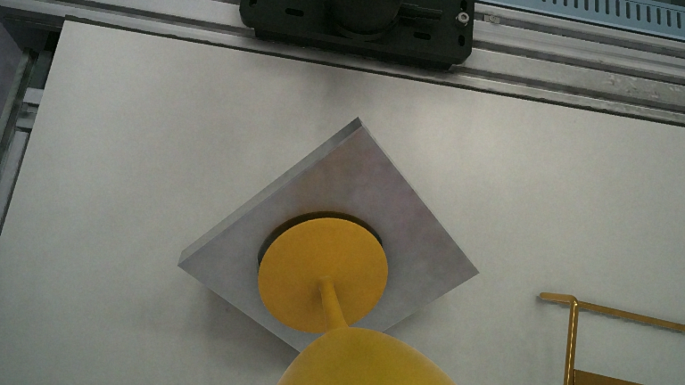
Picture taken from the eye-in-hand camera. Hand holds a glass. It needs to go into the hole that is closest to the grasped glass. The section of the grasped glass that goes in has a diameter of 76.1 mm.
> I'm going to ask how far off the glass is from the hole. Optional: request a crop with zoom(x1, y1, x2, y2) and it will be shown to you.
zoom(180, 115, 450, 385)
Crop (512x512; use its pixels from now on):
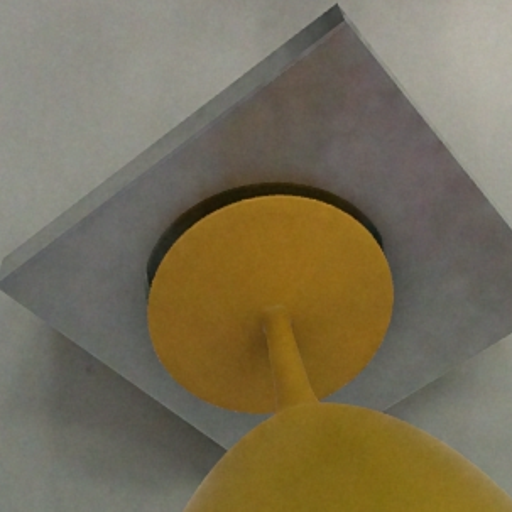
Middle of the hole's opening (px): [269, 284]
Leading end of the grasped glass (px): [273, 307]
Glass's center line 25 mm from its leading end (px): [284, 354]
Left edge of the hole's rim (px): [146, 301]
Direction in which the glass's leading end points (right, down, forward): [-0.17, -0.33, 0.93]
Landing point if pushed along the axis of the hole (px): [270, 284]
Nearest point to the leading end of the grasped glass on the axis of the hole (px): [271, 308]
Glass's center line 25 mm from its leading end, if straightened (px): [280, 368]
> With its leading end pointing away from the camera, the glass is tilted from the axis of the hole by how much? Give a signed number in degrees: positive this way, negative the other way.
11
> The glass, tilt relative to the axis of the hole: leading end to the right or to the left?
Left
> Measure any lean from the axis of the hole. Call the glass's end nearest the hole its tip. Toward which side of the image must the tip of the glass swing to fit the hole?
Right
